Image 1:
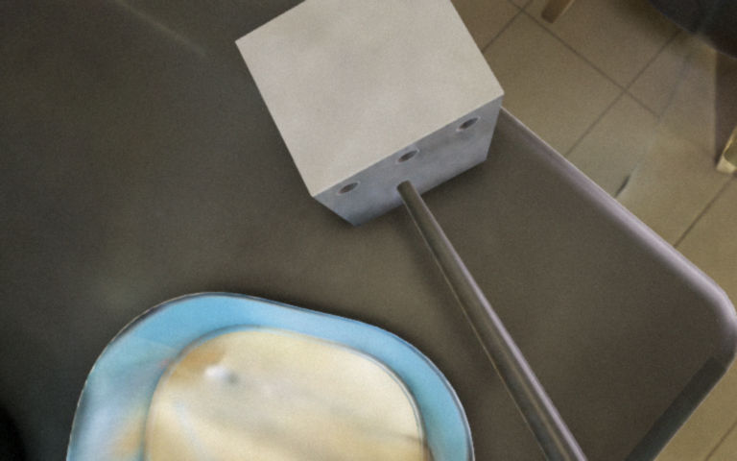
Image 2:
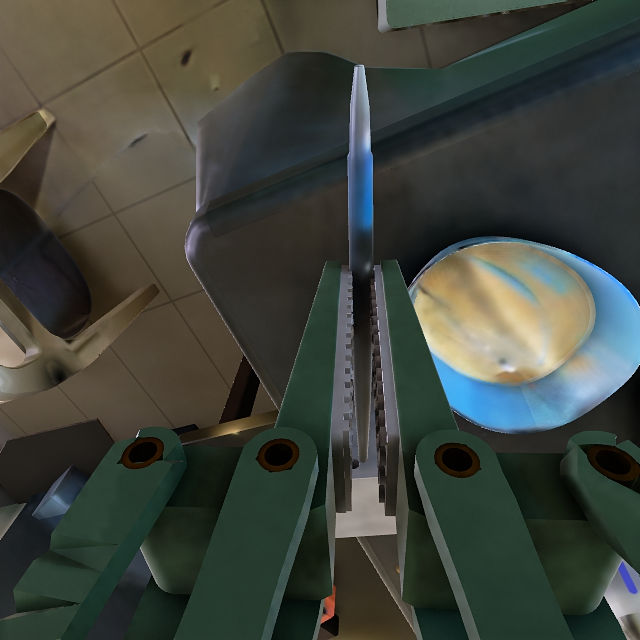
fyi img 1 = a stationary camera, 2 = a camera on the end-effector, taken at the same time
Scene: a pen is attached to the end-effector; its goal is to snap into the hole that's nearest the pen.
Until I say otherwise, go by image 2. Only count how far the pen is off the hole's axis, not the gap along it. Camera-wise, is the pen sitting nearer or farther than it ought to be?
nearer
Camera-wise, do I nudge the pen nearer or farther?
farther
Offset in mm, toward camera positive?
2.2 mm
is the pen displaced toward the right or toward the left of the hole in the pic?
toward the right
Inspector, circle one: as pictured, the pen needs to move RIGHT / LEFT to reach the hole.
Left
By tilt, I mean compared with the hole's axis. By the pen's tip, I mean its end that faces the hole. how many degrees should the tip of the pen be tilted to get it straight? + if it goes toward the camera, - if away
+10°
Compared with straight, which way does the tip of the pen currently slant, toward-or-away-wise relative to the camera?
Away from the camera
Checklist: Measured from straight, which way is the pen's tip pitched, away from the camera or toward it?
The tip is pitched 10° away from the camera.
